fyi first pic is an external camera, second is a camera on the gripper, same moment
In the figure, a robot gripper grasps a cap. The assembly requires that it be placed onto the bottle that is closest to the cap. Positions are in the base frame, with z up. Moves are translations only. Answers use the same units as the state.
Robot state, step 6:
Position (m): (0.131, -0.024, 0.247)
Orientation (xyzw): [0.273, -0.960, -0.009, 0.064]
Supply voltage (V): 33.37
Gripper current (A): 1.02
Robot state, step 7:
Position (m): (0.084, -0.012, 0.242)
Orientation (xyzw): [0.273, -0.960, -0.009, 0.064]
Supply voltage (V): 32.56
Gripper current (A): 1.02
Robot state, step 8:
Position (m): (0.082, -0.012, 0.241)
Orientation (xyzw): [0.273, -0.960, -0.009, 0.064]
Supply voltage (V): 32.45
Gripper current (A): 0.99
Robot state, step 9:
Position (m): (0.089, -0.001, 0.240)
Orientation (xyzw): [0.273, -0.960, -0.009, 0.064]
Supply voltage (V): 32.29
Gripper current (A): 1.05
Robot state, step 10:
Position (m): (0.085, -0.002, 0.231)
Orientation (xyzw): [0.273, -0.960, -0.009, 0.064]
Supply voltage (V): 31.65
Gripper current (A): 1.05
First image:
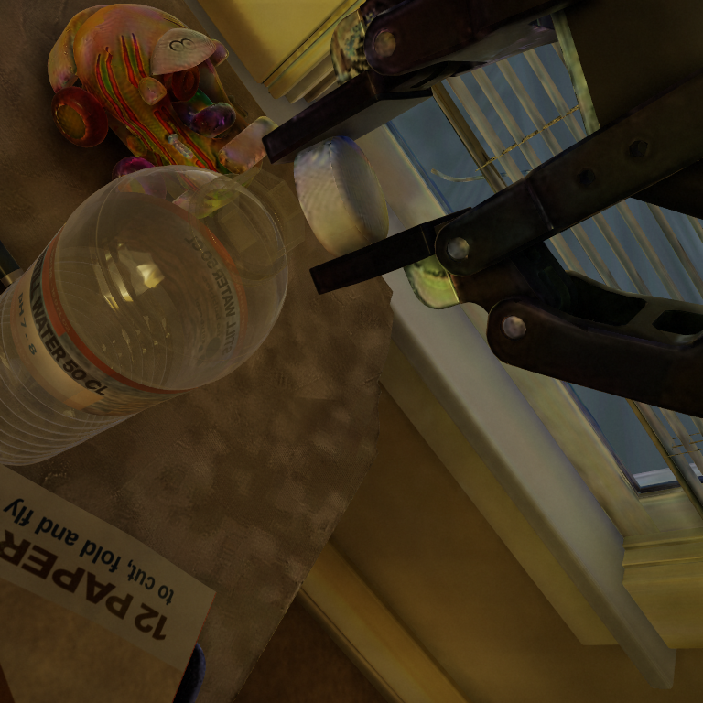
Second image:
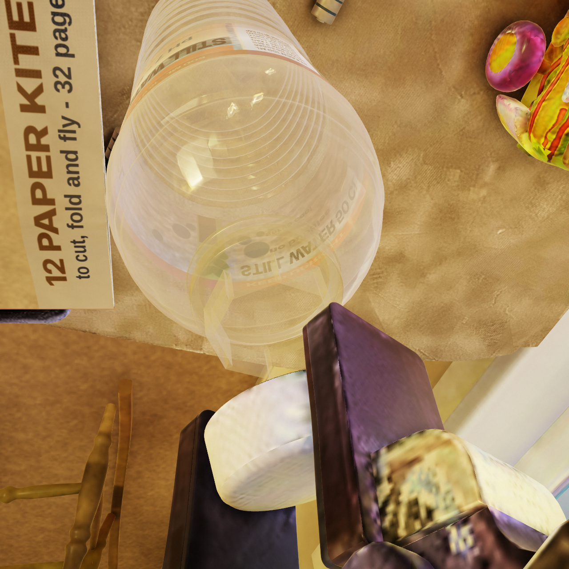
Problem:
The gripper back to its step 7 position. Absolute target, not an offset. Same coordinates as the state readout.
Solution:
(0.084, -0.012, 0.242)
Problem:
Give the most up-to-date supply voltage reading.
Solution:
31.65 V
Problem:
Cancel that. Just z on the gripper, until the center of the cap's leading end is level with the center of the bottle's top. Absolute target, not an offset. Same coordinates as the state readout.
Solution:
(0.085, -0.002, 0.219)
